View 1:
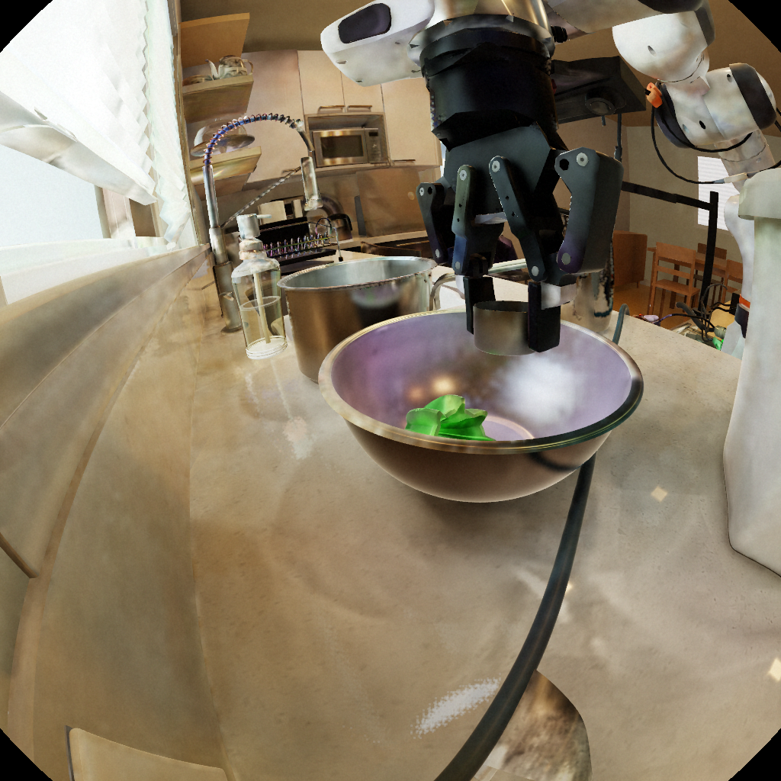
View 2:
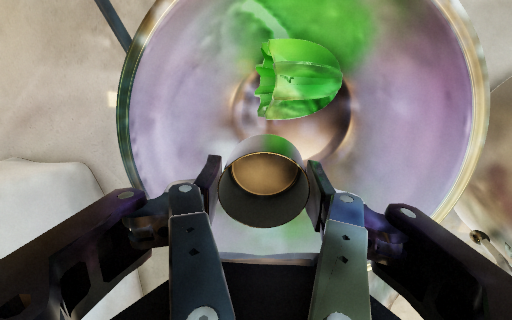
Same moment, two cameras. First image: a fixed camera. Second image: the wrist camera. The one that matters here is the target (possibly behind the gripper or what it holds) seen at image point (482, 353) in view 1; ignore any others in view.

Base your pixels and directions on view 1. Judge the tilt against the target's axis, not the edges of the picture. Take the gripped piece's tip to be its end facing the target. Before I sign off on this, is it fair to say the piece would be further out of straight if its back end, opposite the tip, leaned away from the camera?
Yes
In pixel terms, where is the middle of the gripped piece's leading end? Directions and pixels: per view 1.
[507, 347]
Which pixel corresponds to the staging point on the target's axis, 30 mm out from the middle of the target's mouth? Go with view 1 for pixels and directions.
[482, 307]
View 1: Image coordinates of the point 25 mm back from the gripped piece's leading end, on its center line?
[508, 306]
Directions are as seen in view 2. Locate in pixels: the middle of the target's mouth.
[287, 148]
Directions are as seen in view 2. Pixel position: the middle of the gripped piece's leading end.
[264, 167]
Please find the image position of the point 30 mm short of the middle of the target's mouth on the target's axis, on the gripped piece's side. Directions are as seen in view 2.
[287, 169]
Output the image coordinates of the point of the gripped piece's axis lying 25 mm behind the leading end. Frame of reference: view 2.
[265, 191]
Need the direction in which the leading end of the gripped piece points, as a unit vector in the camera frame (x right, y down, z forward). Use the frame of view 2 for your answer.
[0.02, -0.43, 0.90]
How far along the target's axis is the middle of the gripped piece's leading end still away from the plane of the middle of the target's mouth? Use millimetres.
5 mm
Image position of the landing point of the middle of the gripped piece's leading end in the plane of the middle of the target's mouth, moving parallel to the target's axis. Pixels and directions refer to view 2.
[265, 163]
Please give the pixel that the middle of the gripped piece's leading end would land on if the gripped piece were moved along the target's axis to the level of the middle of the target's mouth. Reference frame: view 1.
[507, 355]
